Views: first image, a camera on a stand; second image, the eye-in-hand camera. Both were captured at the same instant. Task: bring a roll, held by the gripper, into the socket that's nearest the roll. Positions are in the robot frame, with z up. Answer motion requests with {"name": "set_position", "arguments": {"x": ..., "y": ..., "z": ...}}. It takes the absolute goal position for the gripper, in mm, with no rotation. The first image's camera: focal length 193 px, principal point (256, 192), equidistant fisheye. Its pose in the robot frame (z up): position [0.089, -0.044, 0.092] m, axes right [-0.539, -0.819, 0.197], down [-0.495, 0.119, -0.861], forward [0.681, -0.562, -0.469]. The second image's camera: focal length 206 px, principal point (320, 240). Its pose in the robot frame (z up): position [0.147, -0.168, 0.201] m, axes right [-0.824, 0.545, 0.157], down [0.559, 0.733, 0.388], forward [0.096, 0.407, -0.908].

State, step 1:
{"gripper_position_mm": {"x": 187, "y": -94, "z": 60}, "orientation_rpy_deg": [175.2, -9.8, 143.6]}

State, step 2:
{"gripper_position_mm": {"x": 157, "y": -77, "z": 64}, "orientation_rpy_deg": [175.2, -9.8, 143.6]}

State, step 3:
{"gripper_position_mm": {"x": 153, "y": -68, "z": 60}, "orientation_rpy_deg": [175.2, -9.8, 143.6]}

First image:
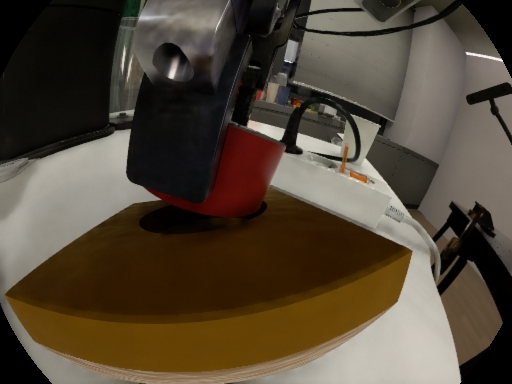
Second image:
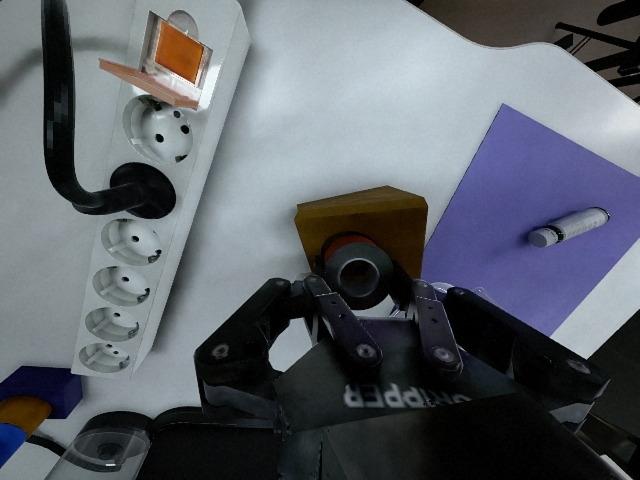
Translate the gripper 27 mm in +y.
{"name": "set_position", "arguments": {"x": 153, "y": -41, "z": 60}}
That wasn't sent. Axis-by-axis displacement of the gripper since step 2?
{"x": -4, "y": 9, "z": -4}
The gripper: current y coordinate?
-68 mm
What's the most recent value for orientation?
[175.2, -9.8, 143.6]
